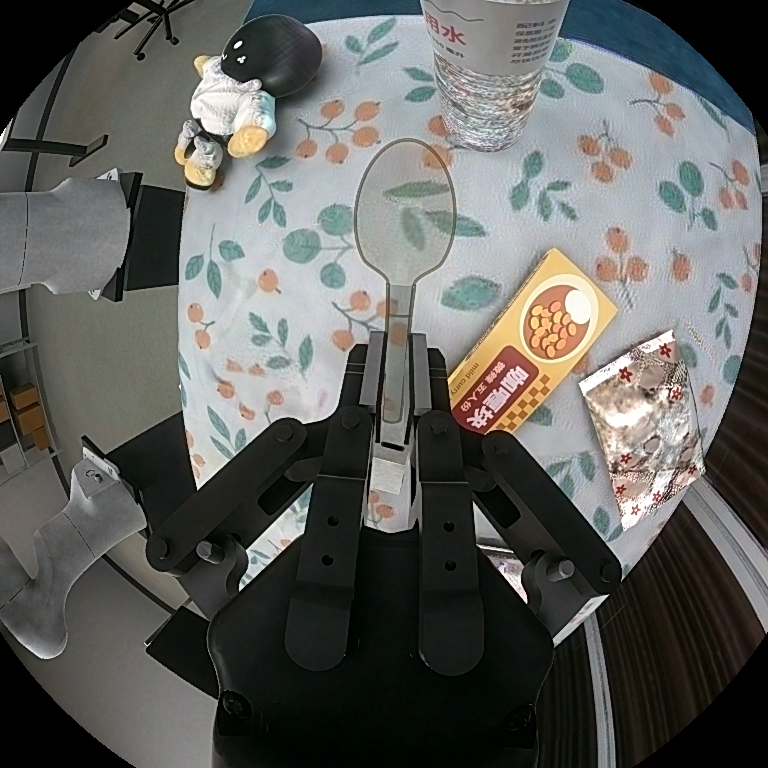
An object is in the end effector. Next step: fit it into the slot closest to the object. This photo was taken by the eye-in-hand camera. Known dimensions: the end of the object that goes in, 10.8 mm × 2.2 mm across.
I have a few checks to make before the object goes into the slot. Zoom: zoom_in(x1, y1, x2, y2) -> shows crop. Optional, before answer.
zoom_in(340, 380, 440, 480)
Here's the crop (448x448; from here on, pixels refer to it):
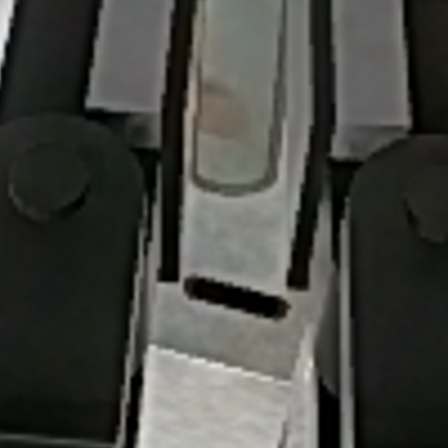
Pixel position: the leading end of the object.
(229, 193)
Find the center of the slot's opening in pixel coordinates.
(235, 297)
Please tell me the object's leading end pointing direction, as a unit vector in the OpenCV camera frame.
[-0.02, 0.62, 0.79]
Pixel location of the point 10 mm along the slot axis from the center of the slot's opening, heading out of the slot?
(240, 259)
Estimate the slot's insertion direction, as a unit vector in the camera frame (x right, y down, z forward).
[-0.03, 0.64, 0.77]
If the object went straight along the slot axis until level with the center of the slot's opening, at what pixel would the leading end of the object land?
(221, 283)
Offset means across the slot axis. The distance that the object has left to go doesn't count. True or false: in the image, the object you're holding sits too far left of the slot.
True
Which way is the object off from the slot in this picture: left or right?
left
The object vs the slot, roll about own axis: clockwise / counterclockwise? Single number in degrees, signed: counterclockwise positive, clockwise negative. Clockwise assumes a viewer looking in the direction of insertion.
13
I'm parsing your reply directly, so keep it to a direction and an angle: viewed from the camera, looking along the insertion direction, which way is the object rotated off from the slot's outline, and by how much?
counterclockwise 13°
